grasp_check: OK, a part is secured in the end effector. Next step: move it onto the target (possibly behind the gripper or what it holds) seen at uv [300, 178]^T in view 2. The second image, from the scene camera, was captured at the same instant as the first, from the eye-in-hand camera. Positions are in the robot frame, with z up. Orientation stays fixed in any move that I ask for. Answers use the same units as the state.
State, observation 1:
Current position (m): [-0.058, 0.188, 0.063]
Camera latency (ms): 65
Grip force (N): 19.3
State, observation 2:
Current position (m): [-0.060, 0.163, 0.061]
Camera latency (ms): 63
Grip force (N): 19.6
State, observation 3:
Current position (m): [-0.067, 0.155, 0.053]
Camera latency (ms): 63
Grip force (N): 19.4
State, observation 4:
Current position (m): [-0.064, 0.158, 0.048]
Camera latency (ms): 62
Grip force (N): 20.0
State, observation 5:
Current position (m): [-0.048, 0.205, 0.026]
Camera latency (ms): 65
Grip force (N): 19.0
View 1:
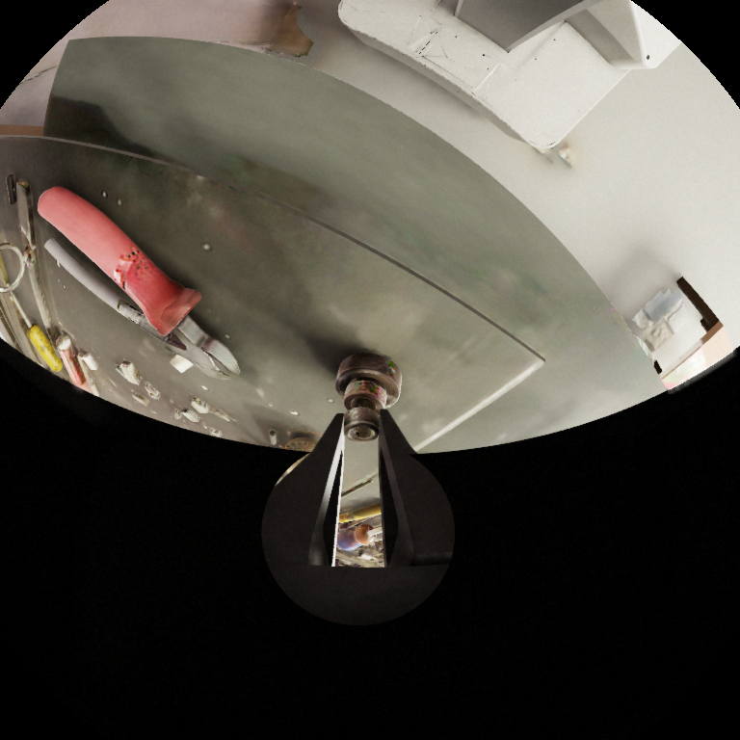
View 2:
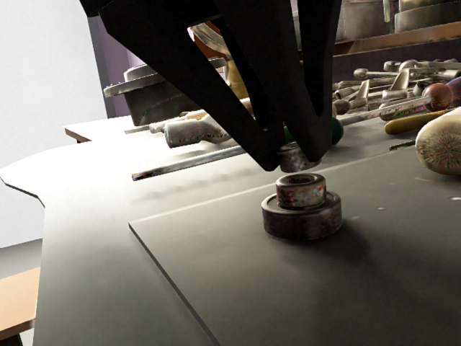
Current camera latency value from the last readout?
65 ms

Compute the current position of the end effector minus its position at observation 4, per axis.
[0.016, 0.047, -0.022]

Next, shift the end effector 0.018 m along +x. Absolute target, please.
[-0.030, 0.205, 0.026]
